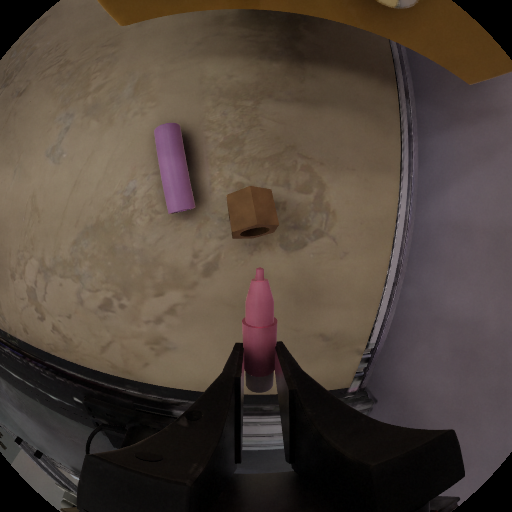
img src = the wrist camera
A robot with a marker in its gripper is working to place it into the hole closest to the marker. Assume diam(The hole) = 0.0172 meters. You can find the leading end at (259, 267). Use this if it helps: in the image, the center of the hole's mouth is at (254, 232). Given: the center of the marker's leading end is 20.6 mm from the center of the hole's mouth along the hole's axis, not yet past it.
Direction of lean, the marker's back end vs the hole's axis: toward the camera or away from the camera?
away
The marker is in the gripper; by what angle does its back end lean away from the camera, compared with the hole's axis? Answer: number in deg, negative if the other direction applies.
15
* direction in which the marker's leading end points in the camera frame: [0.00, -0.99, -0.12]
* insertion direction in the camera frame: [-0.18, -0.97, 0.15]
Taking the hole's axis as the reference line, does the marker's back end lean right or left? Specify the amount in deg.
left, 10°
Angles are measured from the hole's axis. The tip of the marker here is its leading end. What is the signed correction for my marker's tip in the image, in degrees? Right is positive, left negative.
-10°
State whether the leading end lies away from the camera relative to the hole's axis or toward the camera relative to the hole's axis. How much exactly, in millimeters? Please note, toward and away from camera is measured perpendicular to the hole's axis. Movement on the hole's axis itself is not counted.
Can't tell exactly from this view: somewhere between 9.0 mm toward and 1.0 mm away. I'd look again from closer, or from another side.
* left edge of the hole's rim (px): (240, 234)
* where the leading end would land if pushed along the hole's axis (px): (252, 230)
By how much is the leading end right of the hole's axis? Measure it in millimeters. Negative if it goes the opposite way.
-0.8
